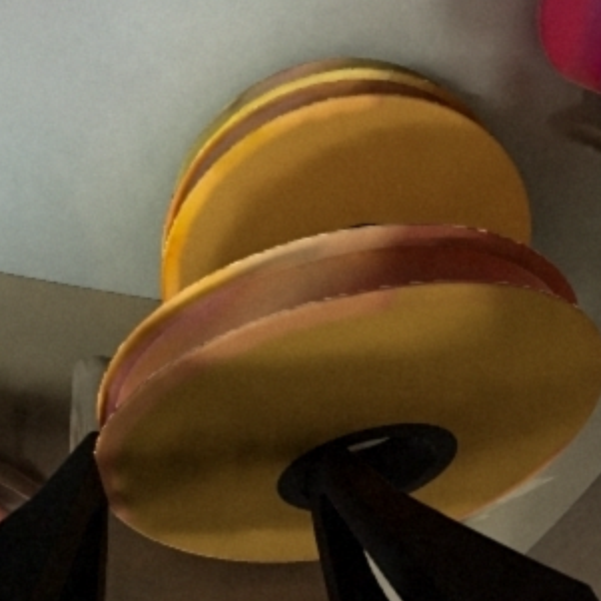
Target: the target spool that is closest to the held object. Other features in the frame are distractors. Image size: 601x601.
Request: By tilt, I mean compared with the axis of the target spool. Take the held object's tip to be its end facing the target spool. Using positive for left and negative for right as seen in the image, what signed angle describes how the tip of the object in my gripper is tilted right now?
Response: -4°
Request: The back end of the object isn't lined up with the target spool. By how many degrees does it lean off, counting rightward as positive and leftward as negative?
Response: -4°
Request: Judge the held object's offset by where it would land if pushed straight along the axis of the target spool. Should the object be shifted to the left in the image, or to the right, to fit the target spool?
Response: It should be shifted to the right.
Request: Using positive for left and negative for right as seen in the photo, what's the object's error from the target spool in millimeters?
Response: +15.7 mm
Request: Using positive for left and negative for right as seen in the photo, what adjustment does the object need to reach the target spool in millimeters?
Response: -15.7 mm
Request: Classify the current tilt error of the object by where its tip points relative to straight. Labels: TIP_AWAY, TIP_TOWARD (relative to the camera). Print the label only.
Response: TIP_TOWARD
